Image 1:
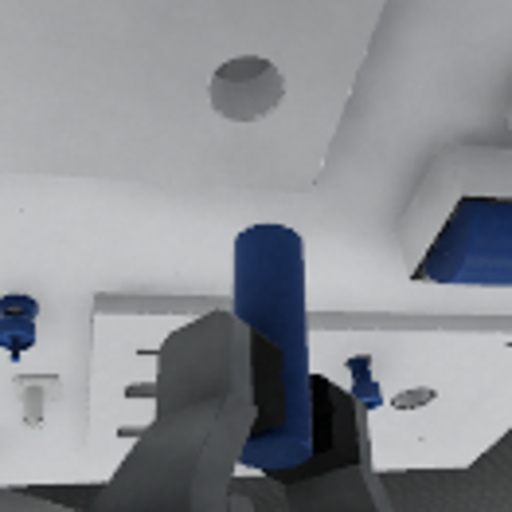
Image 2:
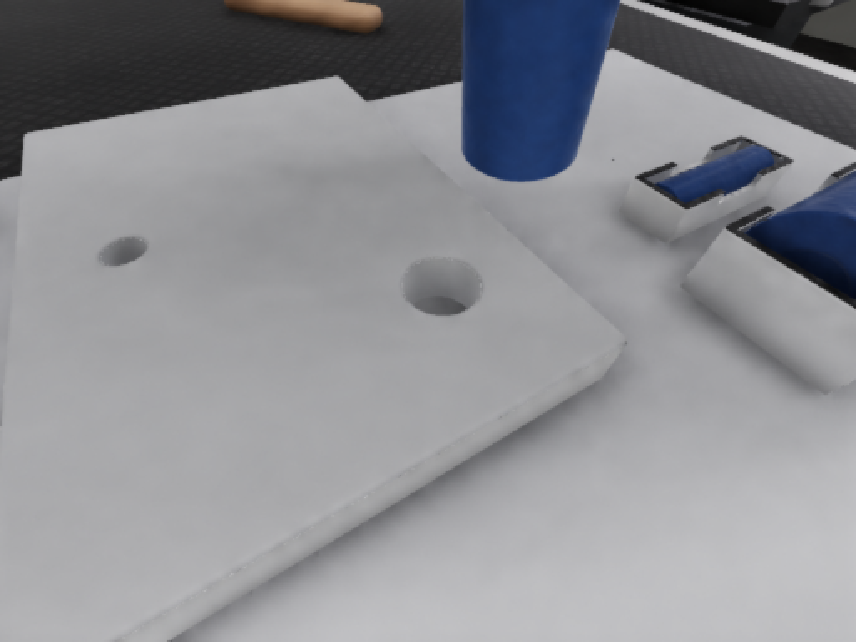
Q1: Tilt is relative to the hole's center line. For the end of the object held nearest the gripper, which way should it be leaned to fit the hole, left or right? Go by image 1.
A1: right

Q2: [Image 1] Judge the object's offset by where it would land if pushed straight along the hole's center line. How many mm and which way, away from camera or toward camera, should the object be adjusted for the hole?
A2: 11.7 mm toward the camera.

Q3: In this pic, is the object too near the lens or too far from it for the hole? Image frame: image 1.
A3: Too far
